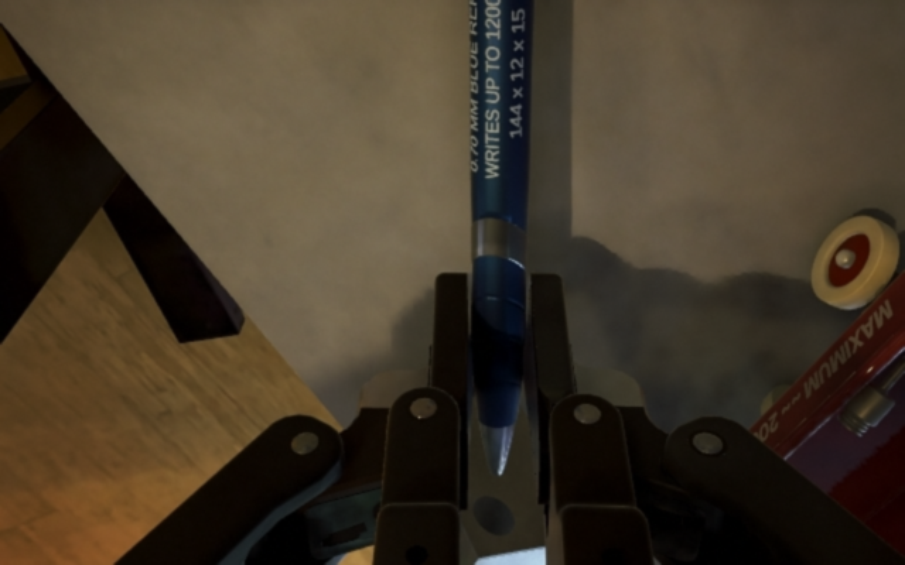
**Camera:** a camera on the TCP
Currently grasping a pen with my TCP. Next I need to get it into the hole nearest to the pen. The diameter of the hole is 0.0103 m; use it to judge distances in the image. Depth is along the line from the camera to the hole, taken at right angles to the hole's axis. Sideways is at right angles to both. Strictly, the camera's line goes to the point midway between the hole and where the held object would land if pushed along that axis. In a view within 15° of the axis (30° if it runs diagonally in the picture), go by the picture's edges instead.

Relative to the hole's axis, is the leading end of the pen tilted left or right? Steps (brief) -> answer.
Leading end at (496, 472)
50 mm back along its center line: (498, 269)
If it were straight, that would be at (612, 310)
The difference has a component of 115.8 px left
At about 5.22 px/mm, that's 115.8 / 5.22 = 22.2 mm
Its rear end leans asin(22.2 / 50) = 26° that way, so its leading end points right
Answer: Right

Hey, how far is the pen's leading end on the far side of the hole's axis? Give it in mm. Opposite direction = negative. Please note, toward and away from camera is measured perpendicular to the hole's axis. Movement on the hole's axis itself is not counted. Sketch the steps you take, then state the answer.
Leading end at (496, 472), hole at (493, 515)
Gap along the axis ≈ 7.8 mm
Pushed straight in, it lands at (481, 493)
Its miss has a component of 9.6 px away from the camera
Scale that way ≈ 3.13 px/mm
Offset = 9.6 / 3.13 = 3.1 mm
Answer: 3.1
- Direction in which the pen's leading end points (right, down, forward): [0.01, 0.89, 0.45]
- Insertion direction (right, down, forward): [-0.41, 0.73, 0.54]
